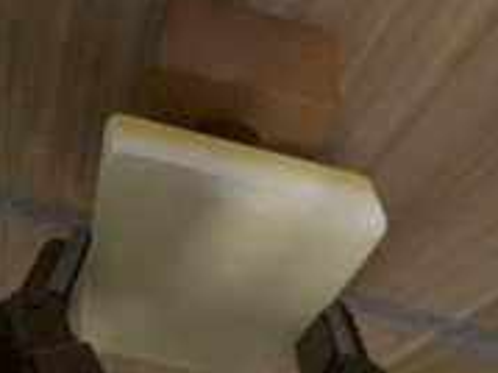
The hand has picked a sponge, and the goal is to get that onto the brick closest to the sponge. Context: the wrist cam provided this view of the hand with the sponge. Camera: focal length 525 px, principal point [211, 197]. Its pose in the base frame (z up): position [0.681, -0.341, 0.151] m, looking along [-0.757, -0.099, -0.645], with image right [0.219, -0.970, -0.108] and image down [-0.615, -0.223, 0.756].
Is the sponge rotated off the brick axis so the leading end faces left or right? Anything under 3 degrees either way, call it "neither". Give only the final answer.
neither

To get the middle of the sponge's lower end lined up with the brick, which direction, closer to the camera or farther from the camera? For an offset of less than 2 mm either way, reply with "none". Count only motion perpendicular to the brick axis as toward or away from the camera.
Closer

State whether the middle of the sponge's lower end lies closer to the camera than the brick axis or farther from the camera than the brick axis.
Farther

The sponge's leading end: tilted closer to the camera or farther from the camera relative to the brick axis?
Farther

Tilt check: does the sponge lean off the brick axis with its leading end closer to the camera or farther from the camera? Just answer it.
Farther

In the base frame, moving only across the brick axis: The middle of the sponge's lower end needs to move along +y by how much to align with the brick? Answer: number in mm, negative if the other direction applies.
+1

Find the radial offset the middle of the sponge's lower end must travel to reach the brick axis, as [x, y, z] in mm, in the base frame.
[8.6, 1.0, 0.0]

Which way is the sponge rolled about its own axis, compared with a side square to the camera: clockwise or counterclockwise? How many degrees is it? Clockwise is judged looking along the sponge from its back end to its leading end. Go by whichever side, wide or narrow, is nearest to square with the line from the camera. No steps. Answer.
8.5 degrees clockwise

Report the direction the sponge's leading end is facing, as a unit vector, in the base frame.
[-0.04, 0.00, -1.00]

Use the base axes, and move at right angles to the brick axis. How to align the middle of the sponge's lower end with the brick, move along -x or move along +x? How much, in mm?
9 mm +x

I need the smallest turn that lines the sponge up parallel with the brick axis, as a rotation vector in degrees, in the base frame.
[0, -3, 0]
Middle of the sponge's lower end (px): [201, 253]
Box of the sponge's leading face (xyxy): [84, 107, 372, 343]
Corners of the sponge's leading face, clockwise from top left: [111, 107], [372, 174], [256, 343], [84, 307]
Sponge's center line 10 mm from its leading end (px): [197, 278]
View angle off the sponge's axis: 53.4 degrees
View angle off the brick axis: 50.3 degrees
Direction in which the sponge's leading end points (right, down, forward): [0.10, -0.73, 0.68]
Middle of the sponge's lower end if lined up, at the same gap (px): [203, 238]
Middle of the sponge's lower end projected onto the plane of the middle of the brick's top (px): [206, 217]
